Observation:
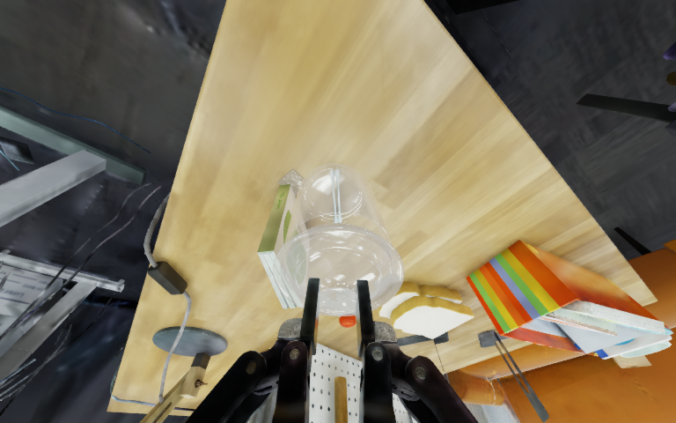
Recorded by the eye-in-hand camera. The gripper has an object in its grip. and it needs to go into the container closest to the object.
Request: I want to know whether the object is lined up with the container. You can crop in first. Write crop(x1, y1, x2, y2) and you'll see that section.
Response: crop(250, 120, 460, 330)
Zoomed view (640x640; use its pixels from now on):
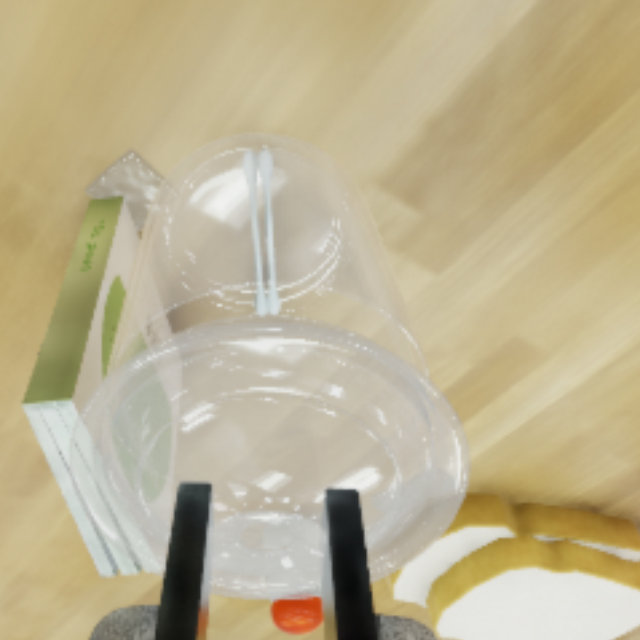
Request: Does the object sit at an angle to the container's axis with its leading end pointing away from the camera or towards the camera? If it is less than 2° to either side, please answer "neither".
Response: Away
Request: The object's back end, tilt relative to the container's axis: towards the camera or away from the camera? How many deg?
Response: Towards, 6°
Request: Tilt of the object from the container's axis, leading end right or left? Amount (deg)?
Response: Right, 3°
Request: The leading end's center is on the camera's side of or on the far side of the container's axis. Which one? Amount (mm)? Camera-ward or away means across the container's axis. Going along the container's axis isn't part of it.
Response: Camera's side, 4.8 mm
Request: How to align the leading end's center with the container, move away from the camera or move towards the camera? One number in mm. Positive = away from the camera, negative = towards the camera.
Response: 4.8
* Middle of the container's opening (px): [268, 408]
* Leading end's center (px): [269, 448]
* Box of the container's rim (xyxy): [108, 285, 425, 498]
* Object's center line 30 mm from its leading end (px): [266, 557]
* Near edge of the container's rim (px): [261, 285]
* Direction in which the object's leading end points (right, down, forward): [0.02, -0.54, 0.84]
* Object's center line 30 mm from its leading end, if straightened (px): [275, 564]
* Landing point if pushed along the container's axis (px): [266, 396]
